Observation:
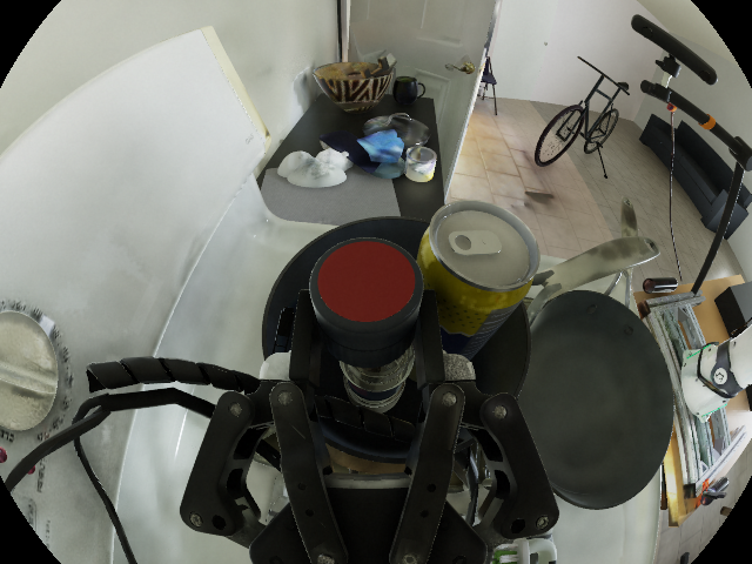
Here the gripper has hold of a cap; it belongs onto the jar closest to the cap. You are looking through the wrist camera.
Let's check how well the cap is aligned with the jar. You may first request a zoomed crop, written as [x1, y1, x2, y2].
[260, 240, 440, 420]
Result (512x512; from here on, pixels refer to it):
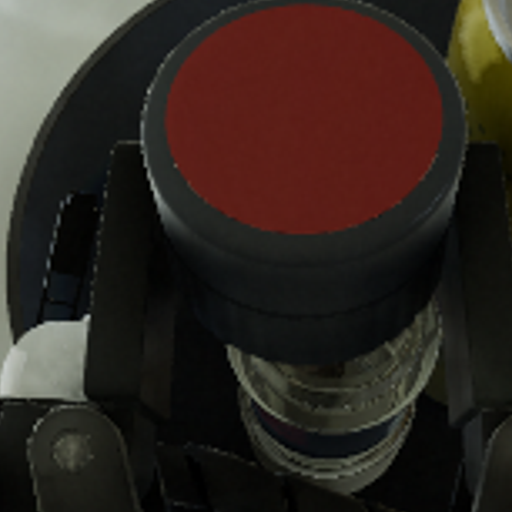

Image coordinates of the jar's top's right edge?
(430, 302)

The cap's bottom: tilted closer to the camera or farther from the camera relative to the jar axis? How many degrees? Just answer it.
0 degrees

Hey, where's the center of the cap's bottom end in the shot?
(307, 232)

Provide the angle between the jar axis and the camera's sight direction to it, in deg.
21

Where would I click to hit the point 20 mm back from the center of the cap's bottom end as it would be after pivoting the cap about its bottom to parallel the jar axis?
(306, 168)

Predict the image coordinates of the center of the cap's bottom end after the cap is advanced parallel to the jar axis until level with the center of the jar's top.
(307, 277)

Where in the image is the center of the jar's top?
(335, 301)

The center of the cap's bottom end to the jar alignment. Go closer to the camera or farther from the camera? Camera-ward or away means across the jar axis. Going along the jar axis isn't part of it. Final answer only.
closer

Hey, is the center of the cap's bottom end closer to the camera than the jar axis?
no

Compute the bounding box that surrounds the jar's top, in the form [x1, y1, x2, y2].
[240, 216, 429, 393]

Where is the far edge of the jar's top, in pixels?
(336, 216)
